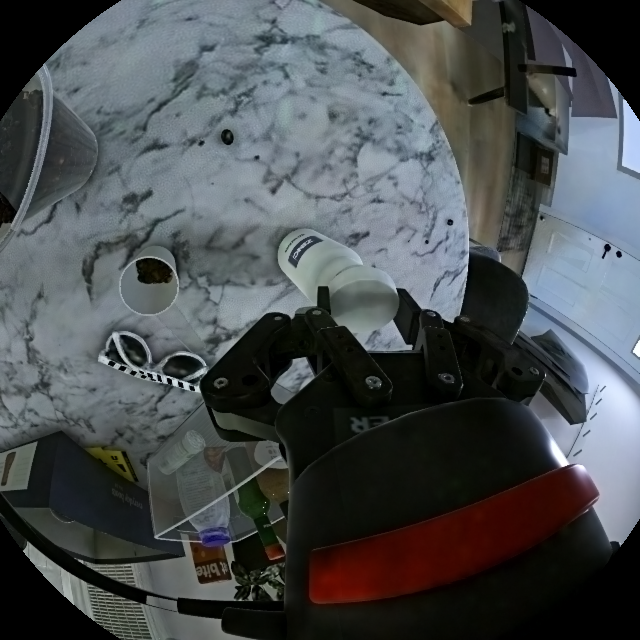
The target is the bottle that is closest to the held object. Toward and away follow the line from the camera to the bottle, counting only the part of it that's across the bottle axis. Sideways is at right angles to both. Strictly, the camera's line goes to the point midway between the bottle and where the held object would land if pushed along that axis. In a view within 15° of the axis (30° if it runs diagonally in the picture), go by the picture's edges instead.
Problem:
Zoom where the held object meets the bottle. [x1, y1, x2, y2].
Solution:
[300, 220, 430, 350]
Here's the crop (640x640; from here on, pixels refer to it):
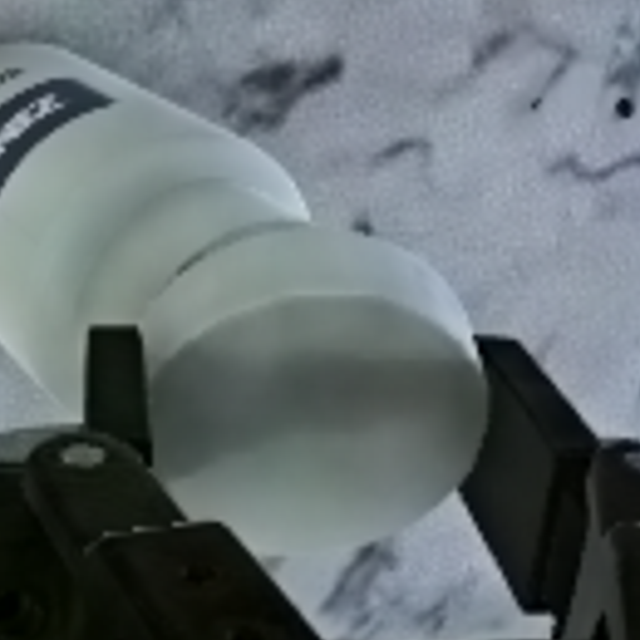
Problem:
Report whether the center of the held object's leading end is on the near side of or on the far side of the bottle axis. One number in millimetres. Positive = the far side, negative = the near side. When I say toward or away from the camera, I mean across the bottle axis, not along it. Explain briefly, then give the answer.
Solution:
Leading end at (300, 370), bottle at (255, 351)
Gap along the axis ≈ 13.5 mm
Pushed straight on, it lands at (248, 329)
Its miss has a component of 19.1 px to the near side
Scale that way ≈ 5.2 px/mm
Offset = 19.1 / 5.2 = 3.7 mm
Final answer: -3.7
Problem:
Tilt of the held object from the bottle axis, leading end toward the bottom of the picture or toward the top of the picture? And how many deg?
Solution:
27 degrees up
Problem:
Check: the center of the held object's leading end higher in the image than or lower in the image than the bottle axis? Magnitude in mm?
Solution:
1.9 mm higher
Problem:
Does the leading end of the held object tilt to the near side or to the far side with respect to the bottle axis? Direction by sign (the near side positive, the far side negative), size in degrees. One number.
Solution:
-11
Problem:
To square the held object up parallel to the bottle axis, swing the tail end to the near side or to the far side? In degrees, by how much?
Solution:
11 degrees to the far side
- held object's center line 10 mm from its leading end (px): (310, 420)
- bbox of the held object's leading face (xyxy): [126, 226, 471, 490]
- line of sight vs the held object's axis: 42 degrees
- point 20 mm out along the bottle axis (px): (334, 414)
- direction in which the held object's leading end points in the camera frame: [0.00, -0.72, 0.69]
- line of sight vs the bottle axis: 42 degrees
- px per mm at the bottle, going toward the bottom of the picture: 6.9
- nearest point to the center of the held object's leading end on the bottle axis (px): (307, 393)
